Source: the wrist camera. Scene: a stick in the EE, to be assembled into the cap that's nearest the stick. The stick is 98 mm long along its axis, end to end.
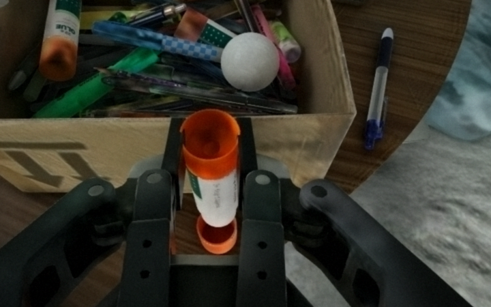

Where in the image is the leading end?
(218, 209)
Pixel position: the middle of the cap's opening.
(216, 224)
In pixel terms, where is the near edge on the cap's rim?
(219, 243)
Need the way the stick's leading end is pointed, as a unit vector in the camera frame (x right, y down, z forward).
[0.05, 0.55, 0.83]
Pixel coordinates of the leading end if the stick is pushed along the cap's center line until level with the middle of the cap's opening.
(218, 211)
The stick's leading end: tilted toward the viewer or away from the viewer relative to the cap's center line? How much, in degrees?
Away, 1°
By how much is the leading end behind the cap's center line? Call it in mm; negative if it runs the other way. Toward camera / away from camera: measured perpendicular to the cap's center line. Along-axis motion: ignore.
+8.4
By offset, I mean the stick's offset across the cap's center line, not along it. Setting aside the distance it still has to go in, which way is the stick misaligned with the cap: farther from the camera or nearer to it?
Farther
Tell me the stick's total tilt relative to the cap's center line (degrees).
1°
